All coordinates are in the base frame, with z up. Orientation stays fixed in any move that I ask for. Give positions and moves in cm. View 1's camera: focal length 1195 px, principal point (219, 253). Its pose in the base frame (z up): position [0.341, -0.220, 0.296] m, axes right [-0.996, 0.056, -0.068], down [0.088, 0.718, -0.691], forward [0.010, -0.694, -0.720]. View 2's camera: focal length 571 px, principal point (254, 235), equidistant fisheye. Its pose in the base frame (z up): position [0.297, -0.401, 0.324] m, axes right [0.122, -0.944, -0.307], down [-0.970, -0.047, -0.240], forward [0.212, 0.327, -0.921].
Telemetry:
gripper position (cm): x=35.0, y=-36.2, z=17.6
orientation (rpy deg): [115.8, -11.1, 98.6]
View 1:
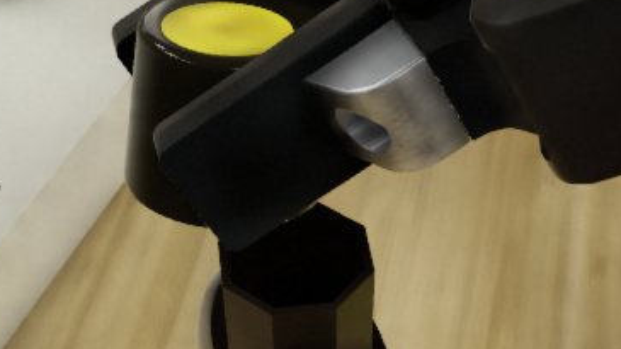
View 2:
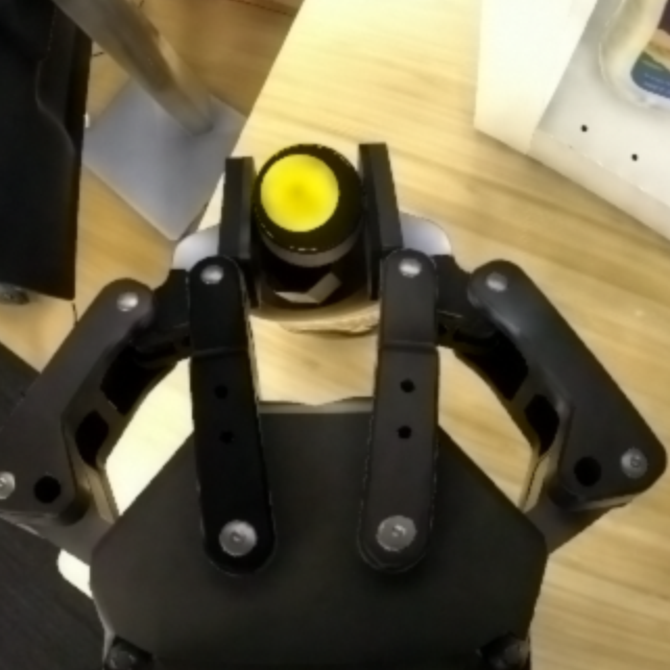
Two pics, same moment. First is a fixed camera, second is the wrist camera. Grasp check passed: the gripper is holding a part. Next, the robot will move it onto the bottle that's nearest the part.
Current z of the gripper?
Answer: 17.6

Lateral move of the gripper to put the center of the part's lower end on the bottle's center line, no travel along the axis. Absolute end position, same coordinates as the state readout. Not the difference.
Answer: x=34.0, y=-35.5, z=17.6
